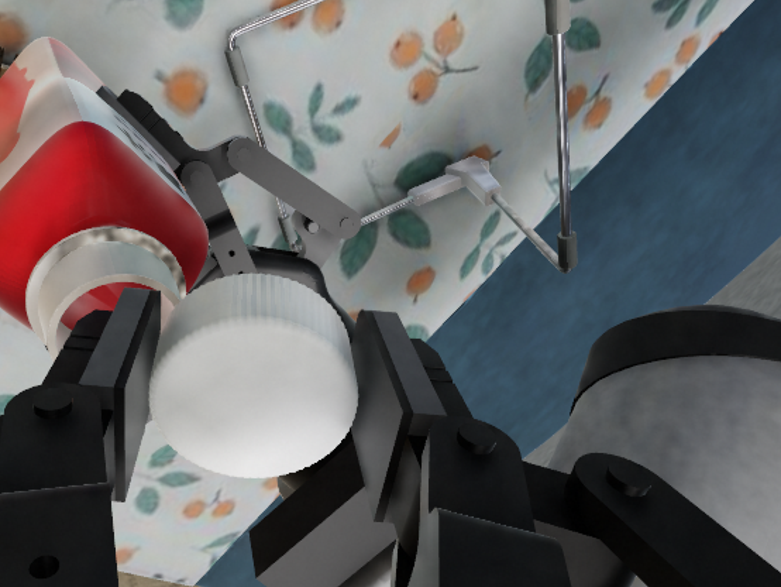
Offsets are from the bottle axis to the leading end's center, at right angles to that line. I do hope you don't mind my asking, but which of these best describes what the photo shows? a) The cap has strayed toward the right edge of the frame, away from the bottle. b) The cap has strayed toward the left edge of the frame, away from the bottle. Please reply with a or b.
a
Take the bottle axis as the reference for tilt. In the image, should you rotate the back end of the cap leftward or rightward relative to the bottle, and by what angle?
Rightward, 19.4°
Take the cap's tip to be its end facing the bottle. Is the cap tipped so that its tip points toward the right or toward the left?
Its tip points toward the right.
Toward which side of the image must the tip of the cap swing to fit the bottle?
Left
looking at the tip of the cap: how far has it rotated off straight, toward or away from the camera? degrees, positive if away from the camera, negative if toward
+7.2°
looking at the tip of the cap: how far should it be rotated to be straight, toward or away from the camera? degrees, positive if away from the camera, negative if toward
-7.2°
